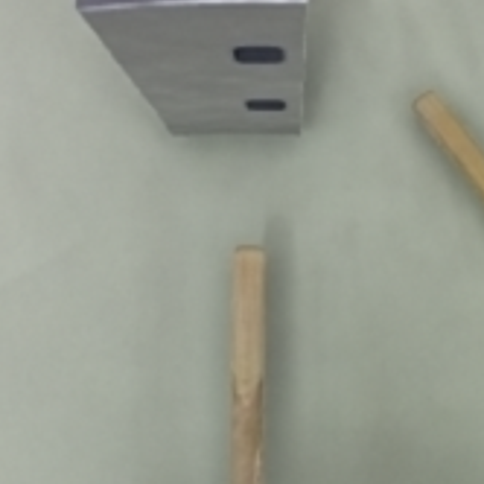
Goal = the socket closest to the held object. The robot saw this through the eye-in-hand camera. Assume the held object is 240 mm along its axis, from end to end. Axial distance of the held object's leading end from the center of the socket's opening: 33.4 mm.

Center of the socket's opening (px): (266, 105)
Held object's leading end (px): (249, 246)
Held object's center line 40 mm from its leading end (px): (247, 420)
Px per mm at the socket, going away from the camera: 1.2
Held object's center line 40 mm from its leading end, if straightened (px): (246, 419)
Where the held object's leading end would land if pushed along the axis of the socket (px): (252, 107)
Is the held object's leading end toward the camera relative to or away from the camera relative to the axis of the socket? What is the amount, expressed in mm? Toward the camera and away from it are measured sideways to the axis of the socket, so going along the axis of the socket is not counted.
Unclear from this view: somewhere between 7.0 mm toward and 4.0 mm away. I'd look again from closer, or from another side.
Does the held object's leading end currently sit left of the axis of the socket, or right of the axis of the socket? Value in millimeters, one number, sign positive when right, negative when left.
-3.0
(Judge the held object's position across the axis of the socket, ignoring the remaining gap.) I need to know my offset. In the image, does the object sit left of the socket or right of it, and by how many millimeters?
Left of it, 3.0 mm
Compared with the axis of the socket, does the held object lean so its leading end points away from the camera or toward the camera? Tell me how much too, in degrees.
Away, 1 degree
